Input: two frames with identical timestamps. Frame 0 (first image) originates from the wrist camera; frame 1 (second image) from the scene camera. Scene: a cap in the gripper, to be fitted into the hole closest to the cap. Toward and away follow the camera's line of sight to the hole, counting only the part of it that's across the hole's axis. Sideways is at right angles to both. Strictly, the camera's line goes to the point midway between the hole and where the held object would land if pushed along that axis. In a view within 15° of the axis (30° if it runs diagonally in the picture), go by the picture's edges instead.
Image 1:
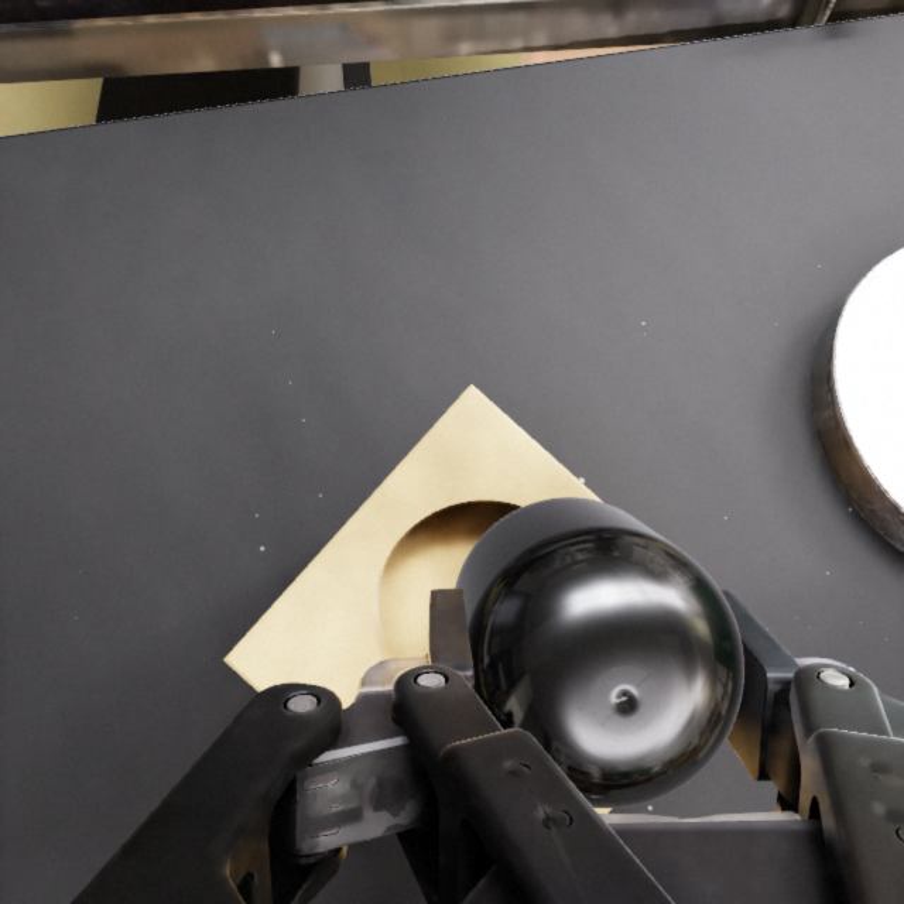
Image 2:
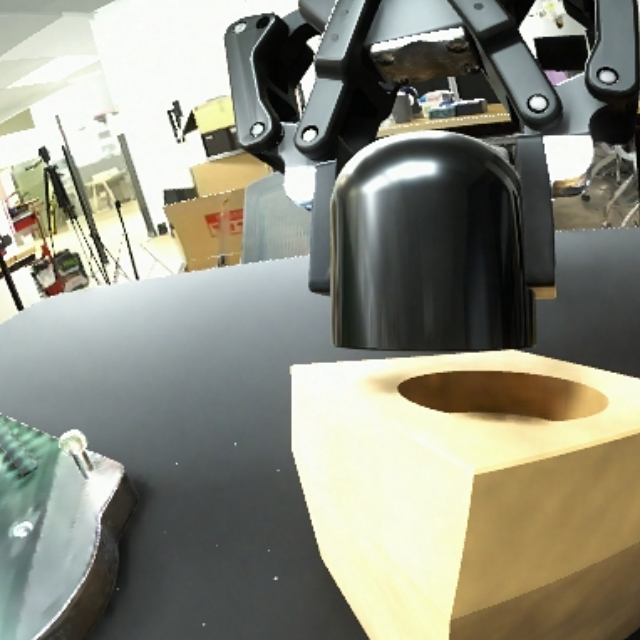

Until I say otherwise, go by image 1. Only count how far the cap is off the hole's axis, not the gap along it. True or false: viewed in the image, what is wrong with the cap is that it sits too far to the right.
True
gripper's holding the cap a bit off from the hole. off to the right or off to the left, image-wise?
to the right
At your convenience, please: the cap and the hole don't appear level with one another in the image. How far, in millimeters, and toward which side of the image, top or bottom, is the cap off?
Toward the top, 2.6 mm
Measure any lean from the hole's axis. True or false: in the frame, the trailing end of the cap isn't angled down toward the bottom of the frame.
False
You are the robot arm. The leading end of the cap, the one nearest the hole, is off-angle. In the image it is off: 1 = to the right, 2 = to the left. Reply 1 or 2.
2
